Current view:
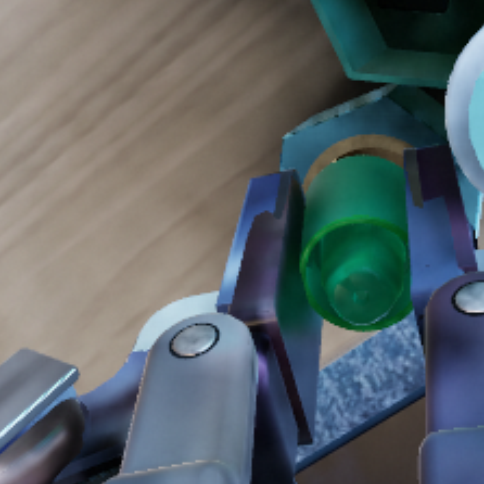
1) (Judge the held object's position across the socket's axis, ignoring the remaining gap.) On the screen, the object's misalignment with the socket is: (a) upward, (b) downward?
(a) upward
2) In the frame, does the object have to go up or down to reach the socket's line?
It has to go down in the frame.
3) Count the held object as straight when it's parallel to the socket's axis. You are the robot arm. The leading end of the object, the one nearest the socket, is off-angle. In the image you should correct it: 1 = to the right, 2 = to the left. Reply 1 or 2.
1
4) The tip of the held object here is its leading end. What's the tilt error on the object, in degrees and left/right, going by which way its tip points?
8.5° left
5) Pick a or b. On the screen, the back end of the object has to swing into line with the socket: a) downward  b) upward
b
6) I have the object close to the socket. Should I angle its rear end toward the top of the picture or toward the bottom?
Top
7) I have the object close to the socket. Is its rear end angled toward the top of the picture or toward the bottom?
Bottom
